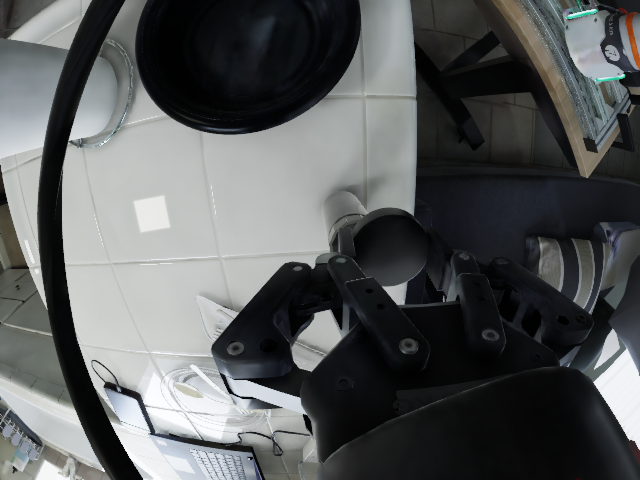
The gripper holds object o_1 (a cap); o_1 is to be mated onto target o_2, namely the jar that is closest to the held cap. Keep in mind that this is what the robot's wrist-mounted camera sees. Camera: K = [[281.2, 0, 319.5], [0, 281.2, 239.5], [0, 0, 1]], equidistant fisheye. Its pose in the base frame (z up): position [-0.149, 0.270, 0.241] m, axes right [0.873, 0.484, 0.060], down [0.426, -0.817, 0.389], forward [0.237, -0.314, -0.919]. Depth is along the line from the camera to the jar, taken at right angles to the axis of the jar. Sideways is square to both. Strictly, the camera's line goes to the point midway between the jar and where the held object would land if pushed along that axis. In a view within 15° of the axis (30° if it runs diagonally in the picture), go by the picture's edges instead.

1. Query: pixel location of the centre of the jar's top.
(357, 246)

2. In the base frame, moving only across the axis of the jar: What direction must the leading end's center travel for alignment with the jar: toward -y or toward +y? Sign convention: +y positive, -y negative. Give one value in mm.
-18.4

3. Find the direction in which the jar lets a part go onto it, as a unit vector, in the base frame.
[0.00, 0.00, -1.00]

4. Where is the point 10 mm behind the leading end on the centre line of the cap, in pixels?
(390, 251)

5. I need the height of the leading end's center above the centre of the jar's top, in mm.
28.5 mm

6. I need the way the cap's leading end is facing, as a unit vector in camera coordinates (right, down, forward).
[0.04, -0.44, 0.90]

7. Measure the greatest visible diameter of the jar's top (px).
56 px

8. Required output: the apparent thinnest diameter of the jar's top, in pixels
50 px

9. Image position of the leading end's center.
(387, 243)

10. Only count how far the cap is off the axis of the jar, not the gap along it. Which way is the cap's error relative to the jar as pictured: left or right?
Right

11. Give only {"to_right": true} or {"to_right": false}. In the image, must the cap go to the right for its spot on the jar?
{"to_right": false}

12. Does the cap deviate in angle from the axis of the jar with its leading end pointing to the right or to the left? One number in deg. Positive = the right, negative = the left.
+6.5

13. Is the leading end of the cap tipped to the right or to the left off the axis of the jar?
right

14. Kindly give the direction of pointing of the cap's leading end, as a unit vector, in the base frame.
[0.06, 0.09, -0.99]

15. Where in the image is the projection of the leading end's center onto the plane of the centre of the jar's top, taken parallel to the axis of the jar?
(375, 226)

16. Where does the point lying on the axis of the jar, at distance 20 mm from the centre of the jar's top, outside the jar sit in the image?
(363, 259)

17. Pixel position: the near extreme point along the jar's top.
(343, 223)

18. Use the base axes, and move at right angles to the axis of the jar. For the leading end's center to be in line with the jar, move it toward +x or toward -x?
-x

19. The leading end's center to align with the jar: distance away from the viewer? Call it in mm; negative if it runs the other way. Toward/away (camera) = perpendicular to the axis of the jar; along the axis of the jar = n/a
+6.4

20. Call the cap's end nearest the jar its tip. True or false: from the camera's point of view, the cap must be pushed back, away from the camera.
True
